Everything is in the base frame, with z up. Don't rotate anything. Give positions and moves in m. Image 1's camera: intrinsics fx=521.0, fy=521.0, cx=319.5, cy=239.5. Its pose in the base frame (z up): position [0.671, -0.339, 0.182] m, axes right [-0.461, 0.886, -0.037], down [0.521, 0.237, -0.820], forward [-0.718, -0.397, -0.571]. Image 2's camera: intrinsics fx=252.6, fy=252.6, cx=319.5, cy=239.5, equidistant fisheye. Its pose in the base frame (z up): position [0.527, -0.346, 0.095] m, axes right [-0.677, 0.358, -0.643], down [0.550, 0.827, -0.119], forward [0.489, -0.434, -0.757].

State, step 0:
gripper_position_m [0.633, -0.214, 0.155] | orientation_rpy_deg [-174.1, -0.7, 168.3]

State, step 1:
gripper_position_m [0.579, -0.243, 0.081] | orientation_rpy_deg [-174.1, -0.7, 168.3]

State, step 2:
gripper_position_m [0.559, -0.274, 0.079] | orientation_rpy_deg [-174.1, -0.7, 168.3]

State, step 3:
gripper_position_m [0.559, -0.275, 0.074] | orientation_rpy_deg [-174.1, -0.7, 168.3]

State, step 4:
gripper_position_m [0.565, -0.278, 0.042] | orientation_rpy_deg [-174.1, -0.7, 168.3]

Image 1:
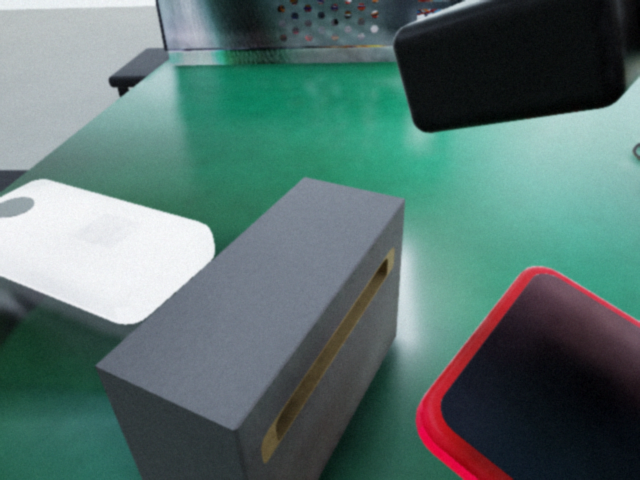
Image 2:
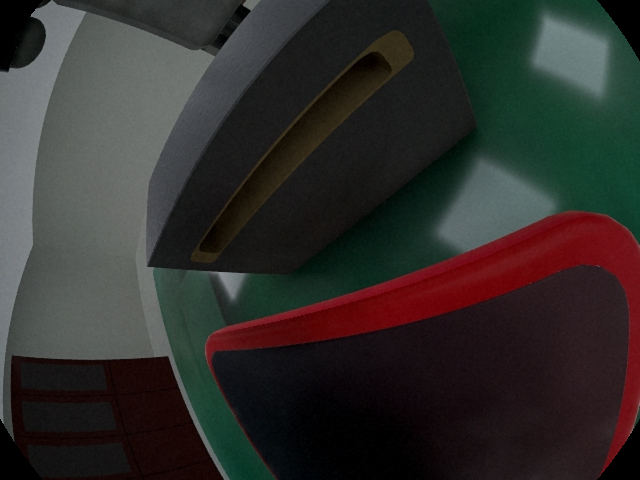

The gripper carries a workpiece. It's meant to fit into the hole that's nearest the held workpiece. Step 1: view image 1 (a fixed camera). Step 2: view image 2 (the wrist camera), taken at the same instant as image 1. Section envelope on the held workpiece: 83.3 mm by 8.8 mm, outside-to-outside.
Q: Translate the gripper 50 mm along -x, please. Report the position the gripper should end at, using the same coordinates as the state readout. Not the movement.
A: [0.515, -0.278, 0.042]

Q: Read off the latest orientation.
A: [-174.1, -0.7, 168.3]

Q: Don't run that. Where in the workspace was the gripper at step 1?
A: [0.579, -0.243, 0.081]

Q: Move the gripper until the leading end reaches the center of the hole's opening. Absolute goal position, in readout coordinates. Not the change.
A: [0.574, -0.319, 0.030]
